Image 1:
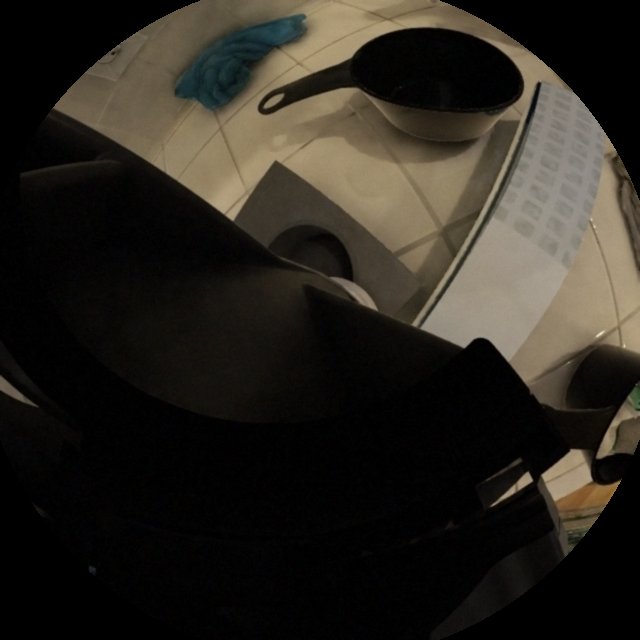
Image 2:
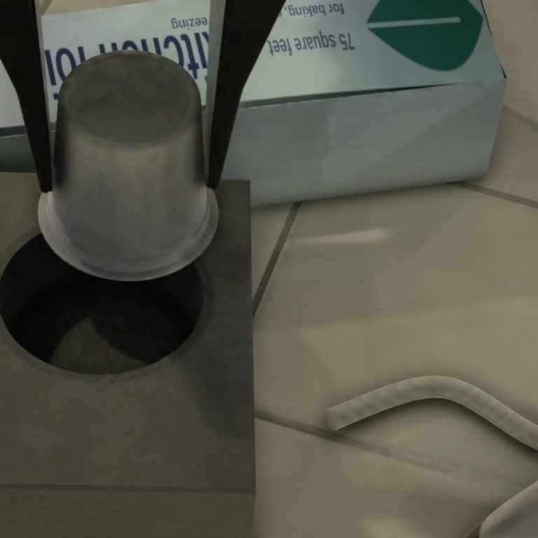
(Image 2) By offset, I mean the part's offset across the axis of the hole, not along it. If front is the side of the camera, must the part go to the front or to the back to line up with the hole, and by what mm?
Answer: To the front, 30.0 mm.
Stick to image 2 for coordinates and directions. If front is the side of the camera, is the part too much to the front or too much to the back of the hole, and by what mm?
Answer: Too much to the back, 30.0 mm.
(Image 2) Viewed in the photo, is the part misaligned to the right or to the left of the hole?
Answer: Right
